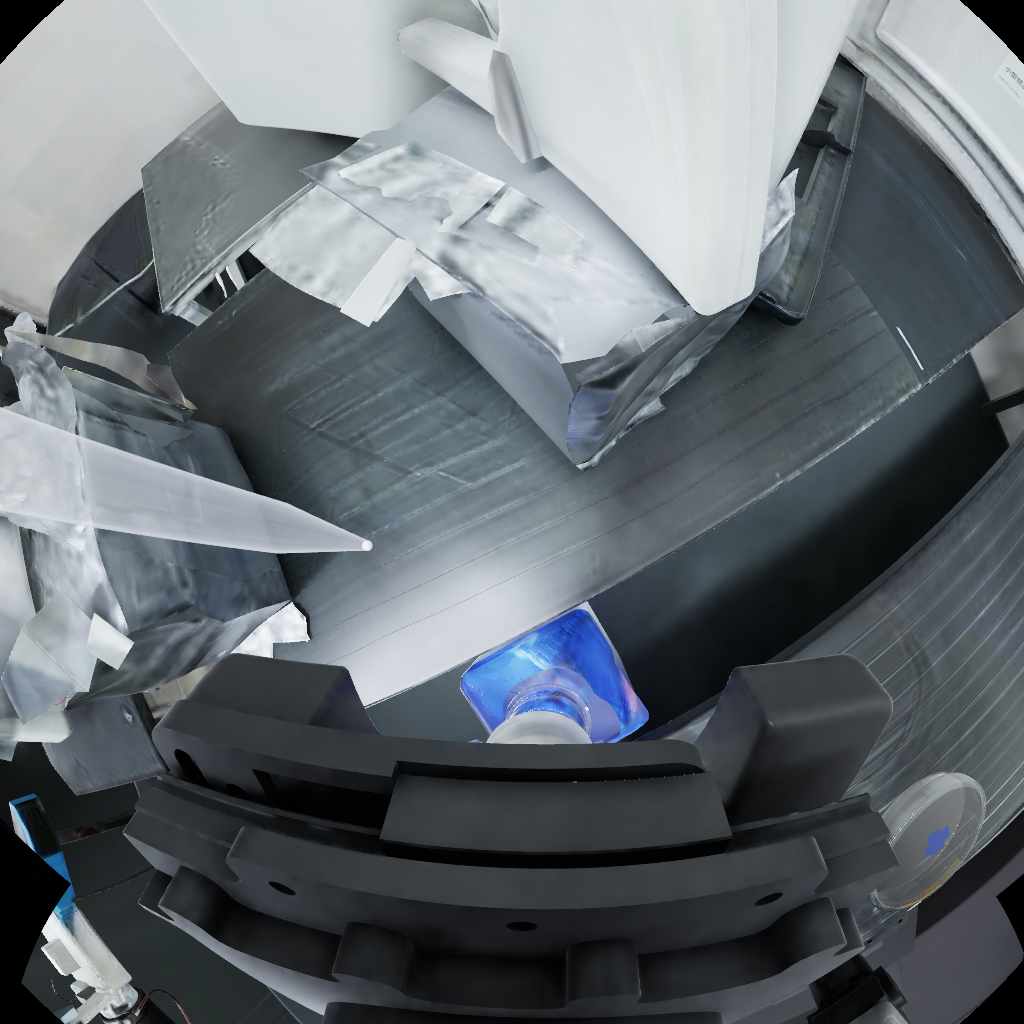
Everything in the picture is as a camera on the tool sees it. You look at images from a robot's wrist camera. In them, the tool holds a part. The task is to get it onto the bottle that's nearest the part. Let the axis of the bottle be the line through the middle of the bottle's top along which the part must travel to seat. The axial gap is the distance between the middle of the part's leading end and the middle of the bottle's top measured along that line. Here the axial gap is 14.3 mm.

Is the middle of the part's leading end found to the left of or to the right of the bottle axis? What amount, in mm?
0 mm

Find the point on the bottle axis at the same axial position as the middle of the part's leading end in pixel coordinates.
(539, 761)

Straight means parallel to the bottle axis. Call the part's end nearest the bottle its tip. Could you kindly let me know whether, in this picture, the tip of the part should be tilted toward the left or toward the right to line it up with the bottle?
The tip should be tilted toward the right.

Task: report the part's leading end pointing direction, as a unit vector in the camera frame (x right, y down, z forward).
[0.06, 0.09, 0.99]

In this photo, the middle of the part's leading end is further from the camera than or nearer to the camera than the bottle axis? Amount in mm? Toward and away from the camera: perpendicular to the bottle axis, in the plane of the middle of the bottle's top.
0 mm

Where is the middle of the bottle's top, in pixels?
(541, 745)

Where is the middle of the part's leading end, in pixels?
(538, 761)
